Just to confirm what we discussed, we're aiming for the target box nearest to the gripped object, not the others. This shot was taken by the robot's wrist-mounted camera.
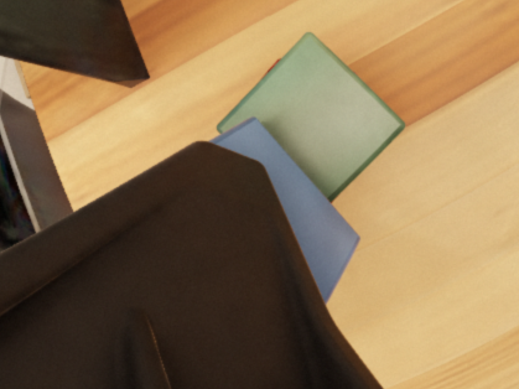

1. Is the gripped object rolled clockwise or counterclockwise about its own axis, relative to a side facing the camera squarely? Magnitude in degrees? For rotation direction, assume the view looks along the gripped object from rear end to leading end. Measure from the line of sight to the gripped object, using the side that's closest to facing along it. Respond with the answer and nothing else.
clockwise, 6 deg
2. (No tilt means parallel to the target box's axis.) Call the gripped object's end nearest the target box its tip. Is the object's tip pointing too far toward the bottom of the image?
No
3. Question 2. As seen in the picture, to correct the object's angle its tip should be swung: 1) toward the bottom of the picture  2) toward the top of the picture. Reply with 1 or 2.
1
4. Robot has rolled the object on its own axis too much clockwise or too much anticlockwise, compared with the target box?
clockwise
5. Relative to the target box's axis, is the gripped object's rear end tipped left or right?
left
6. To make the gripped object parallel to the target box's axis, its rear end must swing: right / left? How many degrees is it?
right, 14 deg
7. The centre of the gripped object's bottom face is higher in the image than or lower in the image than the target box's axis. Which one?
lower
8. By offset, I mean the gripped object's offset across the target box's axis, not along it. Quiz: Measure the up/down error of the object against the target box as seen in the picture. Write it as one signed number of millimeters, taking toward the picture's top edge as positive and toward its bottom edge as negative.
-17.3 mm
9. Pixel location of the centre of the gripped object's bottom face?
(259,216)
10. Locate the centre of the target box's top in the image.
(309,127)
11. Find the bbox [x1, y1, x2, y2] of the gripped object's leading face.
[170, 112, 364, 301]
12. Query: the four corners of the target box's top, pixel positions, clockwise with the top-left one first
(308,27), (409,125), (306,226), (211,127)
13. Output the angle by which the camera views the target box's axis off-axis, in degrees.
5 deg
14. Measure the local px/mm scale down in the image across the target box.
4.9
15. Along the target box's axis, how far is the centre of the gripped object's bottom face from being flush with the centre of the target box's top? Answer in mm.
Hard to tell from nearly end-on: about 0 to 11 mm. A look from the side would settle it.
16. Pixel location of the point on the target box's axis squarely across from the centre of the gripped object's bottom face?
(306,127)
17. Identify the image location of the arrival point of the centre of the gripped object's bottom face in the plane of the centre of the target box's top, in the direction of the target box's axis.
(265,209)
